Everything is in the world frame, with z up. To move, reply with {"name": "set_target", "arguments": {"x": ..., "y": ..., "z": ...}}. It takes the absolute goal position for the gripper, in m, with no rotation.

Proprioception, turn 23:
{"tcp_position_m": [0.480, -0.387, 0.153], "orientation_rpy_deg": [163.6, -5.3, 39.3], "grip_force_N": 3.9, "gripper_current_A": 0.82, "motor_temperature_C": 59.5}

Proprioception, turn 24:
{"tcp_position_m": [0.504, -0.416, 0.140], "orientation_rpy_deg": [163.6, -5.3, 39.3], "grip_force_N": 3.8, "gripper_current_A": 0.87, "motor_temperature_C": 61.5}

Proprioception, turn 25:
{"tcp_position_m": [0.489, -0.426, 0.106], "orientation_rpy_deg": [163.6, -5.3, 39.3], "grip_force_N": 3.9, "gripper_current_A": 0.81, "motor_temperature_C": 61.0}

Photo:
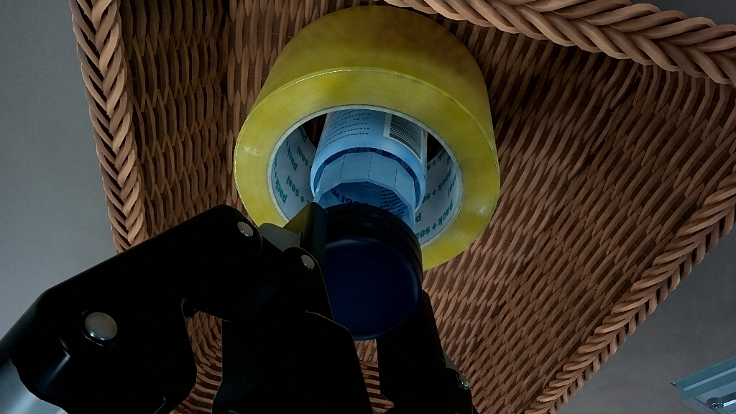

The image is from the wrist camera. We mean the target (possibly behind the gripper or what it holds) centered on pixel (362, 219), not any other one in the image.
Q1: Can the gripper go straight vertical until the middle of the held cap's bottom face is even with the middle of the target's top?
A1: {"name": "set_target", "arguments": {"x": 0.489, "y": -0.426, "z": 0.087}}
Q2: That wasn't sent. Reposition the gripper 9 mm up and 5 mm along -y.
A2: {"name": "set_target", "arguments": {"x": 0.489, "y": -0.431, "z": 0.115}}
